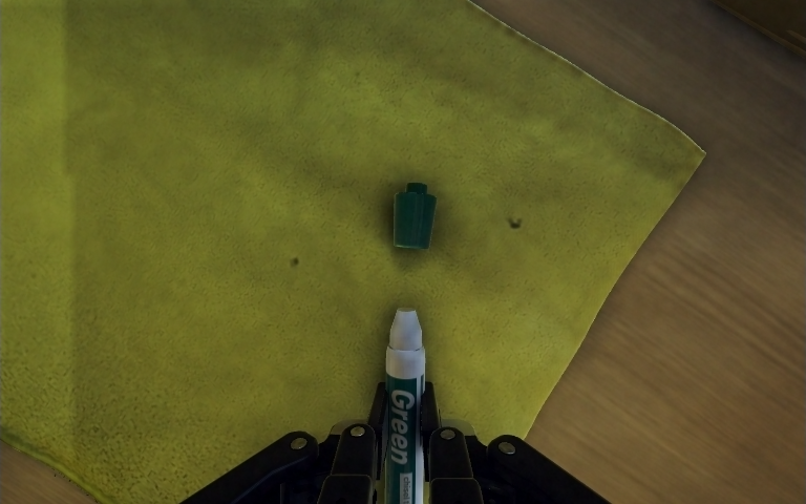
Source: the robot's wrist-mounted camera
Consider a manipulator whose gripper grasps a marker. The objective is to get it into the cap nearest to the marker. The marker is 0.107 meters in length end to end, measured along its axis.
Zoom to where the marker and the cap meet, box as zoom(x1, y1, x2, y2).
zoom(320, 180, 530, 390)
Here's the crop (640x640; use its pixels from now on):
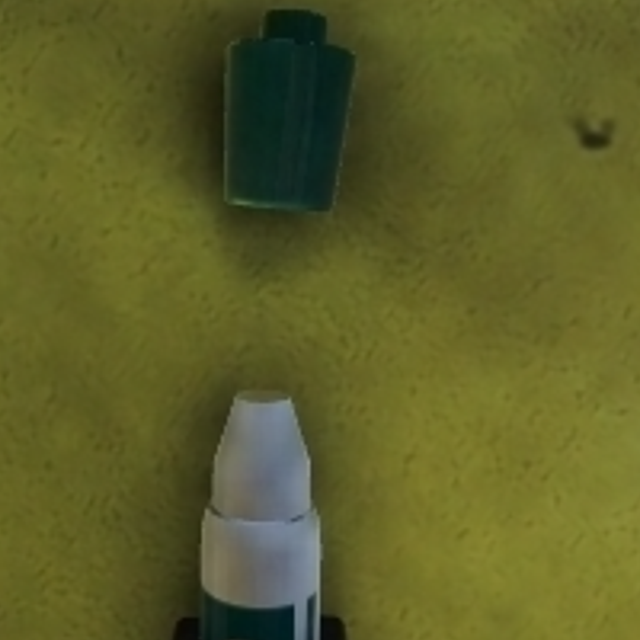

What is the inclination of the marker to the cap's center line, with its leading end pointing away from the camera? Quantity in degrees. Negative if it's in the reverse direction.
-1

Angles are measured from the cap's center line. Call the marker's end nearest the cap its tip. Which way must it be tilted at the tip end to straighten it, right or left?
right

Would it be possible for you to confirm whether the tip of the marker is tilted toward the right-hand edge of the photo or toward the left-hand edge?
It is tilted toward the left-hand edge.
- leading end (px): (262, 395)
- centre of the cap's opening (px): (278, 207)
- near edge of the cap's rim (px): (278, 208)
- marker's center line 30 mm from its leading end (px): (260, 593)
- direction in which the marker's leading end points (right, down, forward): [0.01, -1.00, -0.05]

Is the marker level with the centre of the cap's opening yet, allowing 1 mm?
no
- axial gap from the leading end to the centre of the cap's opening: 28.1 mm
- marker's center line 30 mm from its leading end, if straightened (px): (245, 593)
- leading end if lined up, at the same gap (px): (262, 395)
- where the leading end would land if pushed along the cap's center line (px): (278, 207)
